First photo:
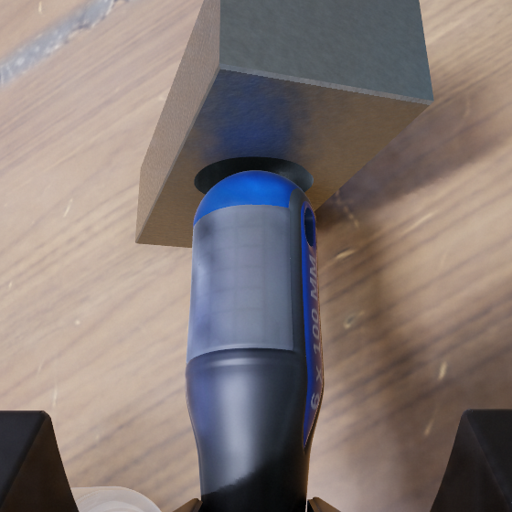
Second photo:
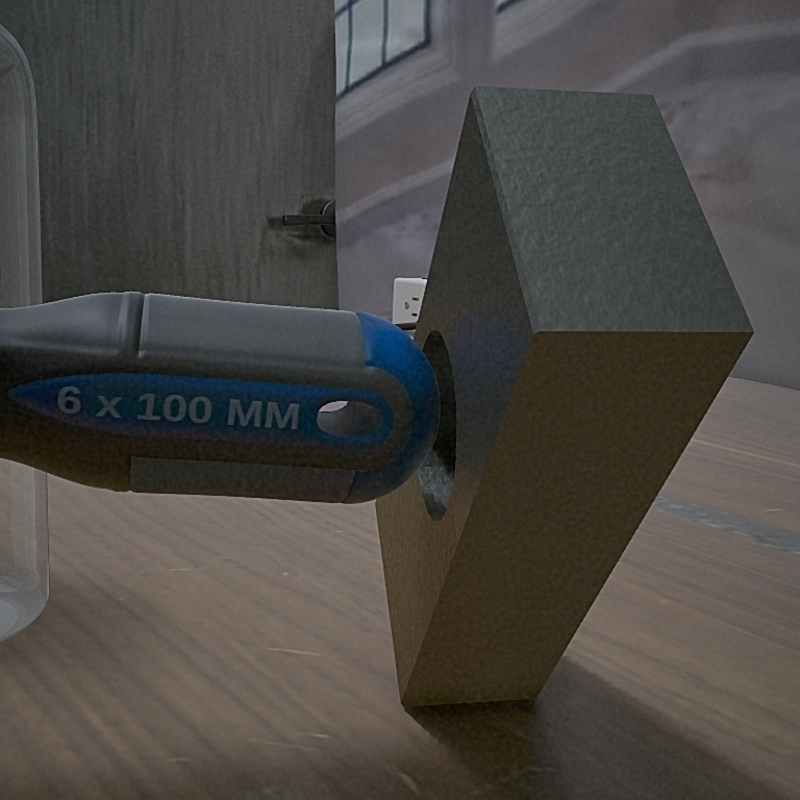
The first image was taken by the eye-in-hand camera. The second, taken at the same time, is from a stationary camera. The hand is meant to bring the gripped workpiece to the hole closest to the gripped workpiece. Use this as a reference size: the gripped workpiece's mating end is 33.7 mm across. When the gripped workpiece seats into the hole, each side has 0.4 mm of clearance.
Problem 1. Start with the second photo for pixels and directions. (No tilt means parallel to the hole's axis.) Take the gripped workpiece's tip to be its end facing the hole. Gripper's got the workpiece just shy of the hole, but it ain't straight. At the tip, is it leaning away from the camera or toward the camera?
Away

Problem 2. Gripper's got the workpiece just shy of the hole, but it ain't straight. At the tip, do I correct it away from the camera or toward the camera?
Toward

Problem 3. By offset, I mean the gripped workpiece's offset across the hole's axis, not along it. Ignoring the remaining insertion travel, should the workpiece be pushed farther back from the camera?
Yes.

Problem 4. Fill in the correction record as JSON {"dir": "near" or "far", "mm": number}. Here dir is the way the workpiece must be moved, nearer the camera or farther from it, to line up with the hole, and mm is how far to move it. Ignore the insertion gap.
{"dir": "far", "mm": 2}

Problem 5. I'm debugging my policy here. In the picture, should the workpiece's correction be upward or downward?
Downward

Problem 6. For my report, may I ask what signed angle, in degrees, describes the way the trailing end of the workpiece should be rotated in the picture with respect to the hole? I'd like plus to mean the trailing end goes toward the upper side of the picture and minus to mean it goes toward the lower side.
-4°

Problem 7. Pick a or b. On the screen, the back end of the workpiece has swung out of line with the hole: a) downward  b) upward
b
